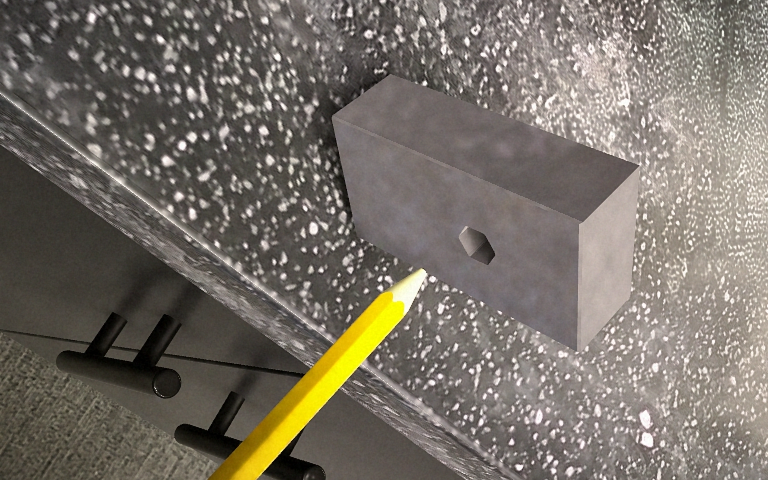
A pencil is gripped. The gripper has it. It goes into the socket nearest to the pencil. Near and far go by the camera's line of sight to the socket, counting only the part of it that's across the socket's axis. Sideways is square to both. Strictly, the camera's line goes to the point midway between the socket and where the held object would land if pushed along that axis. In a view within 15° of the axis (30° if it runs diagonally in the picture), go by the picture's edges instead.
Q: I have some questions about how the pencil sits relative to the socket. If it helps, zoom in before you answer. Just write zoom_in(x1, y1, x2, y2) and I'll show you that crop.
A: zoom_in(340, 160, 570, 390)
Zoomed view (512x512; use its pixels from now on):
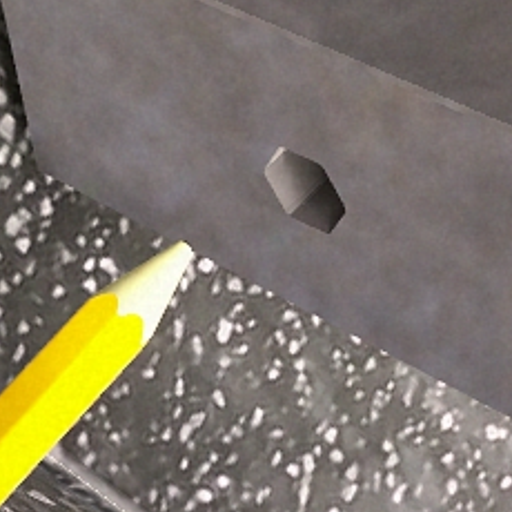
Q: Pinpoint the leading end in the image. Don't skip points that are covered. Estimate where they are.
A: (187, 245)
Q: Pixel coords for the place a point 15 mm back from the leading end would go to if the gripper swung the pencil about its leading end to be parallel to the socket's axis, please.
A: (86, 336)
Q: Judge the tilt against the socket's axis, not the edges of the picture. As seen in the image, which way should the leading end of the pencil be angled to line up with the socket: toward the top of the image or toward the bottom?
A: bottom
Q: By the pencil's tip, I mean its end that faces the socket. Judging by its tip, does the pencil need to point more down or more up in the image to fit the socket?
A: down
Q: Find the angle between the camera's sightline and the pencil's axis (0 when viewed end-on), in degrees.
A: 68°
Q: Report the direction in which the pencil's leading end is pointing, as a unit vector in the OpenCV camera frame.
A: [0.64, -0.67, 0.37]
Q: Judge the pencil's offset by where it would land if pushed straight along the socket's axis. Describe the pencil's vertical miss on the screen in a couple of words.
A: Too far up
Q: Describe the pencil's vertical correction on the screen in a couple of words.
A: Move it down
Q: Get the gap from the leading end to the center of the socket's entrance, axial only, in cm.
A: 1.48 cm
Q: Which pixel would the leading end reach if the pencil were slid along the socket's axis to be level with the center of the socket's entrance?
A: (280, 161)
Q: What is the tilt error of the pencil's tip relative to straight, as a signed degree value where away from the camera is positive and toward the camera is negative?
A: -8°
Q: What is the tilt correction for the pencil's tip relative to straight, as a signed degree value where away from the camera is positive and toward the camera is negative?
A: +8°
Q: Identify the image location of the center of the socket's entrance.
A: (304, 190)
